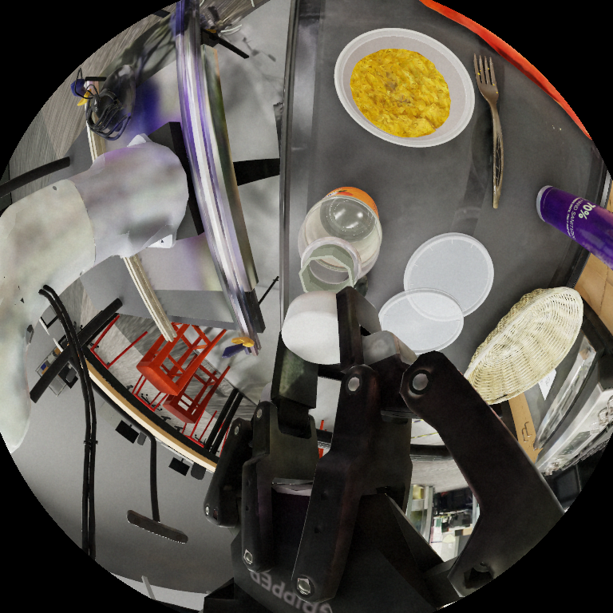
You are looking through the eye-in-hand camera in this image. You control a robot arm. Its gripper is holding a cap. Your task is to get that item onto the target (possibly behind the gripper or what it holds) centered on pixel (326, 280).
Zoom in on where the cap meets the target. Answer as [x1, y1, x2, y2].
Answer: [250, 220, 390, 360]
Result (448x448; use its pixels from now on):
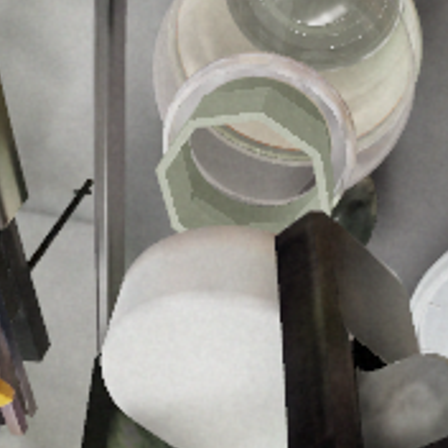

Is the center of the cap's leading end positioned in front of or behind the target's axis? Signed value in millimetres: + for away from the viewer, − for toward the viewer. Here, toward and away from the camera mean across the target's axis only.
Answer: 8

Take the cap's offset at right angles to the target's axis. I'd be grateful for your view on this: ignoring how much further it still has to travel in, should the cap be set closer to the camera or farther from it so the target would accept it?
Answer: closer

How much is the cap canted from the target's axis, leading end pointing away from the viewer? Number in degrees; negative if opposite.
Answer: -3

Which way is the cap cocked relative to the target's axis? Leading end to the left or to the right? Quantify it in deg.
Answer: left, 4°

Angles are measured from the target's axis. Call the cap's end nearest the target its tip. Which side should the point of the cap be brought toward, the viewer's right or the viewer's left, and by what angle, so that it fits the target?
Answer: The viewer's right, 4°
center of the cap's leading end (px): (236, 319)
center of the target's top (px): (242, 192)
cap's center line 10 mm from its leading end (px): (227, 370)
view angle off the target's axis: 32°
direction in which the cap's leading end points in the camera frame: [0.18, -0.65, 0.74]
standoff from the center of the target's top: 20 mm
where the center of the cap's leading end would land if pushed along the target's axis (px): (258, 241)
